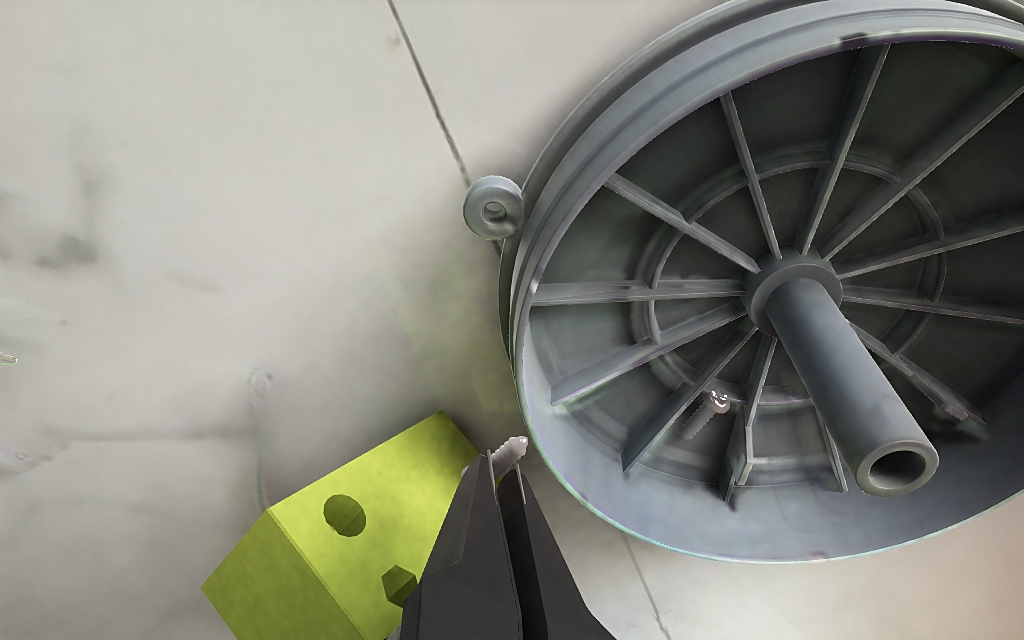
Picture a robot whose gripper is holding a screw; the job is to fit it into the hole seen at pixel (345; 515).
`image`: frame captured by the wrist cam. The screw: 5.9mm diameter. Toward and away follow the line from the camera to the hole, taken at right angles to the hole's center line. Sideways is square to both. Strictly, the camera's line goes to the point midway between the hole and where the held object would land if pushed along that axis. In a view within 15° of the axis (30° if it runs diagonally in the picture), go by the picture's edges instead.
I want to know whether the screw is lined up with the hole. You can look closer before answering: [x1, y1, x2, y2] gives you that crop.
[260, 300, 600, 640]
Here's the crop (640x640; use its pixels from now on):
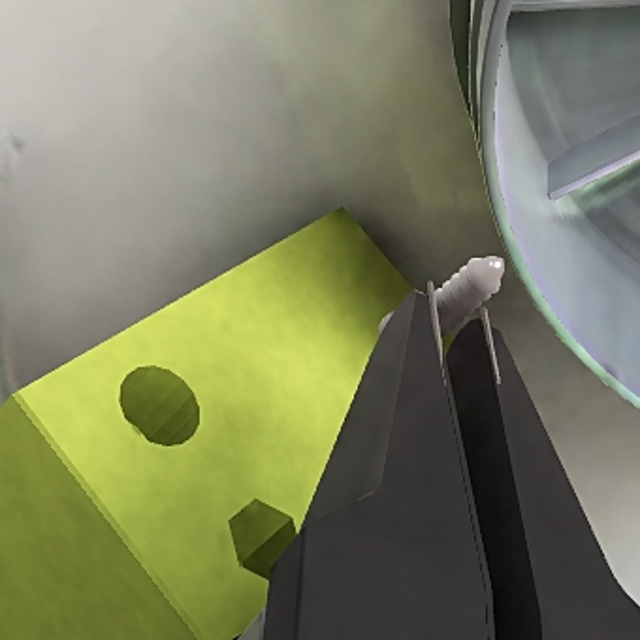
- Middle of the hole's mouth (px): (160, 405)
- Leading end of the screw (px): (399, 349)
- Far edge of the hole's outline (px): (185, 382)
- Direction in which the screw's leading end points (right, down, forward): [-0.59, 0.61, 0.53]
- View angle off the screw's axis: 47 degrees
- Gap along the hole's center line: 22.4 mm
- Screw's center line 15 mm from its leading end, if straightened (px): (503, 251)
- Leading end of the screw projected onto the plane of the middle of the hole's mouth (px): (265, 474)
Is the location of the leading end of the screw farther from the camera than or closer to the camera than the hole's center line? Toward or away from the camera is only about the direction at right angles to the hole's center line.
Farther
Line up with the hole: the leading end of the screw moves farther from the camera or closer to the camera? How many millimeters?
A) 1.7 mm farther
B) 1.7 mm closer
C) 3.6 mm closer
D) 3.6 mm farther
C
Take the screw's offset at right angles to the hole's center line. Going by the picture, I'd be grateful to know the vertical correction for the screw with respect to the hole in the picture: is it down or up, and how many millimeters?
Up, 11.8 mm
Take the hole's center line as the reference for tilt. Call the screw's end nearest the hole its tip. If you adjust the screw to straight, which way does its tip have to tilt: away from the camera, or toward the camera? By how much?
Toward the camera, 4 degrees
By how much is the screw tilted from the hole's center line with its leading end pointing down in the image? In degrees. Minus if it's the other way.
-1
